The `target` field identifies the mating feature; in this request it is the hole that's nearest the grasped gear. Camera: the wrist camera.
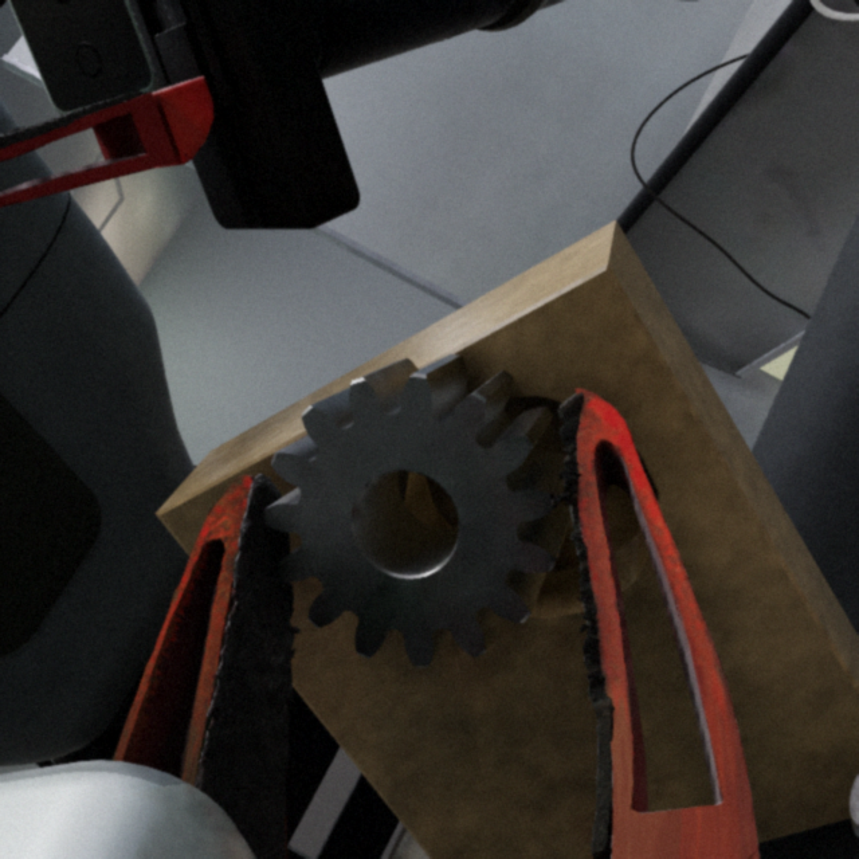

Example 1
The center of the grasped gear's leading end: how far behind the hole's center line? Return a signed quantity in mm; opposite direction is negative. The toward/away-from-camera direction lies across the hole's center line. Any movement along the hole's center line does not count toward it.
-4
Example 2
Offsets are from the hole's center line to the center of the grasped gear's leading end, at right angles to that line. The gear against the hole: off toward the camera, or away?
toward the camera
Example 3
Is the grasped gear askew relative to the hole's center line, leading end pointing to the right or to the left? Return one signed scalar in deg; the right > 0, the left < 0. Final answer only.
+5
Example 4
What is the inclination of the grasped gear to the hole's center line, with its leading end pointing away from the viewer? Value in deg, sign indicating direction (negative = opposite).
+15
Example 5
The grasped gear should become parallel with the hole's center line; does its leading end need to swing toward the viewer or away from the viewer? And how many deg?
15° toward
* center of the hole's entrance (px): (529, 513)
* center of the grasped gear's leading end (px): (443, 483)
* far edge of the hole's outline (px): (495, 610)
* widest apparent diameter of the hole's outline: 258 px
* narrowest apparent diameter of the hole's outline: 218 px
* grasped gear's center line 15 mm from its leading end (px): (422, 506)
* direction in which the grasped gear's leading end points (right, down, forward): [0.23, -0.18, 0.96]
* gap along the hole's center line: 6 mm
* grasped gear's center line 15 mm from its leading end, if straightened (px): (424, 531)
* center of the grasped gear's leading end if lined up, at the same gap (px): (525, 530)
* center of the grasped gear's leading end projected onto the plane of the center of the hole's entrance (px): (450, 467)
